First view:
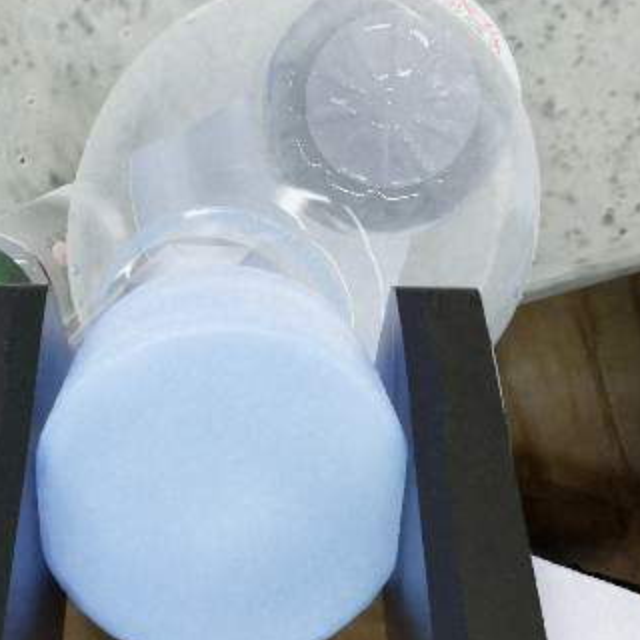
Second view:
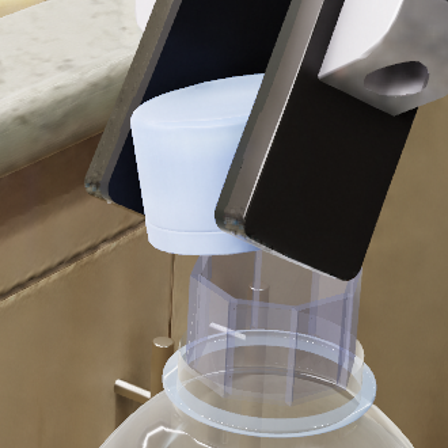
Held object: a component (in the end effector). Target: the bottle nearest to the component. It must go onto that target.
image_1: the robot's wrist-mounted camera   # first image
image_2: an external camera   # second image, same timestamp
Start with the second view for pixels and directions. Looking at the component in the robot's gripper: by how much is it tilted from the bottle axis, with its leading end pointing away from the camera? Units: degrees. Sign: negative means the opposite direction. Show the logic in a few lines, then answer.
If it were straight, the component would be seen about 66° from end-on
It's seen about 75° from end-on
Its tail end leans 75 - 66 = 9° further from the camera, so its leading end points nearer to the camera
So: -9
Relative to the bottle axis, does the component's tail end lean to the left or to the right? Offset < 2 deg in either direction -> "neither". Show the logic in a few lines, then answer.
Leading end at (253, 223)
10 mm back along its center line: (242, 155)
If it were straight, that would be at (257, 158)
The difference has a component of 15.4 px to the left
At about 7.14 px/mm, that's 15.4 / 7.14 = 2.2 mm
Its tail end leans asin(2.2 / 10) = 13° that way, so its leading end points to the right
So: Left
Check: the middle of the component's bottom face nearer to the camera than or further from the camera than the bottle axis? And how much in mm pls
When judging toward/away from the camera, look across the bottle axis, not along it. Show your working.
The second view: leading end at (253, 223), bottle at (277, 271)
The first view: leading end at (223, 420), bottle at (175, 394)
Let g be the gap along the axis, d the offset away from the second view's camera, and s the offset to the right in the second view
s ≈ -3.7 mm
In the second view it looks 6.6 mm out along the axis: 0.9 g + 0.43 d = 6.6
In the first view it looks 5.1 mm across the axis (right is positive): 1.0 d - 0.03 s = 5.1
Solving: g = 4.9 mm, d = 5.0 mm
So: Further, 5.0 mm
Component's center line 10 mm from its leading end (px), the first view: (223, 462)
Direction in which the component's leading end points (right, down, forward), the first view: [-0.02, -0.29, 0.96]
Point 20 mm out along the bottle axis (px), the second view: (285, 139)
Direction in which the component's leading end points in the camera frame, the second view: [0.15, 0.96, 0.25]
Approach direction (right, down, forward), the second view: [-0.07, 0.91, 0.40]
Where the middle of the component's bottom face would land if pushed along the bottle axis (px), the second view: (251, 254)
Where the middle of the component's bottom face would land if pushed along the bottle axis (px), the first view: (235, 399)
